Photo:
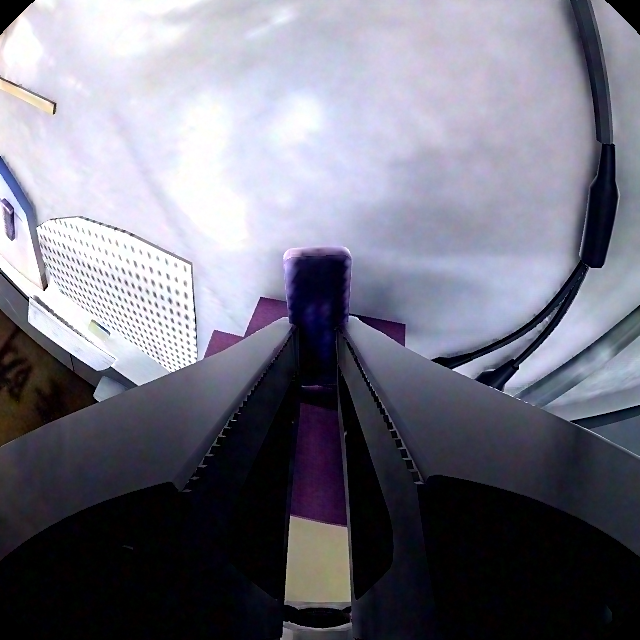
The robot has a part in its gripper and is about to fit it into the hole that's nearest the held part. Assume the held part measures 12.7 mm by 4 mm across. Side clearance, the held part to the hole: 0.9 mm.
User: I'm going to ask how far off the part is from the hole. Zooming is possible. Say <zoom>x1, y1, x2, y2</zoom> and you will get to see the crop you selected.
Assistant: <zoom>230, 220, 500, 490</zoom>
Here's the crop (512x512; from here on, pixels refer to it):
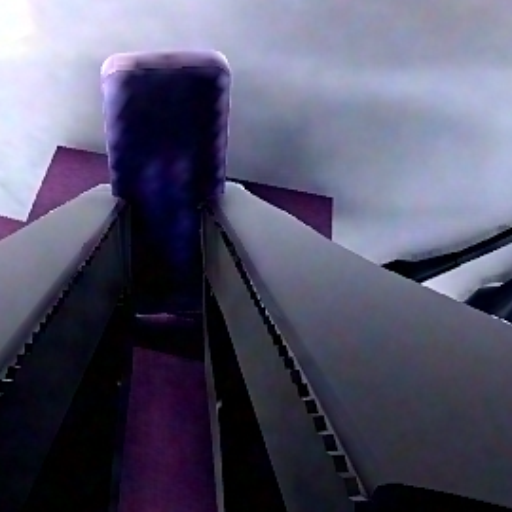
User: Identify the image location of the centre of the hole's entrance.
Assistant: x=170, y=334
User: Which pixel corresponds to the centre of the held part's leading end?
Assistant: x=170, y=304
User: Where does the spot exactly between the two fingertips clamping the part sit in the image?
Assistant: x=168, y=222
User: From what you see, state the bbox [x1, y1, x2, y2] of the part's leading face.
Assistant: [125, 290, 215, 318]
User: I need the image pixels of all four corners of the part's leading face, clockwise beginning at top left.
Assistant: x=125, y=295, x=212, y=290, x=215, y=312, x=126, y=318
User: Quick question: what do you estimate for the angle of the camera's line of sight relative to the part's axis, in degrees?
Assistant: 37
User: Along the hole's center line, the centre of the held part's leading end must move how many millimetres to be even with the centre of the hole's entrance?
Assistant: Hard to tell from nearly end-on: roughly 2 to 13 mm. A side view would help.
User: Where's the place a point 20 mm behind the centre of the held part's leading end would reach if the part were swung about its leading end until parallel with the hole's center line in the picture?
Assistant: x=171, y=263
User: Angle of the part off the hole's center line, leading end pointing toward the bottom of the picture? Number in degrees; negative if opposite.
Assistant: 24
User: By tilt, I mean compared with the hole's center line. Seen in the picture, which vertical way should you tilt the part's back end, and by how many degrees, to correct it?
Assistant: Down, 24°
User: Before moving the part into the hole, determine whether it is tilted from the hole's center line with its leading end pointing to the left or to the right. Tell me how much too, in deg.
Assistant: 1 degree right
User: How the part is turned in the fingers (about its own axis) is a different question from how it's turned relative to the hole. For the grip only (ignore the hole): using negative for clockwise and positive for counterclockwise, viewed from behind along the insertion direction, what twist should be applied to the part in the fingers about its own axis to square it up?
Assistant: -4°
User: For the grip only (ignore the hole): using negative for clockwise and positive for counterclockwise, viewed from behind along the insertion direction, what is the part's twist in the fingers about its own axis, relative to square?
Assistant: 4°
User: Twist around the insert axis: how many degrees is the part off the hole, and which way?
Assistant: 17°, counterclockwise
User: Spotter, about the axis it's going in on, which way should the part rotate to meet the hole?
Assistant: Clockwise
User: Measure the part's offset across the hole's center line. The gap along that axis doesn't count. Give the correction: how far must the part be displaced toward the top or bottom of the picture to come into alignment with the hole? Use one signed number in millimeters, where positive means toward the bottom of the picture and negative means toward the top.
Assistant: +3.7 mm
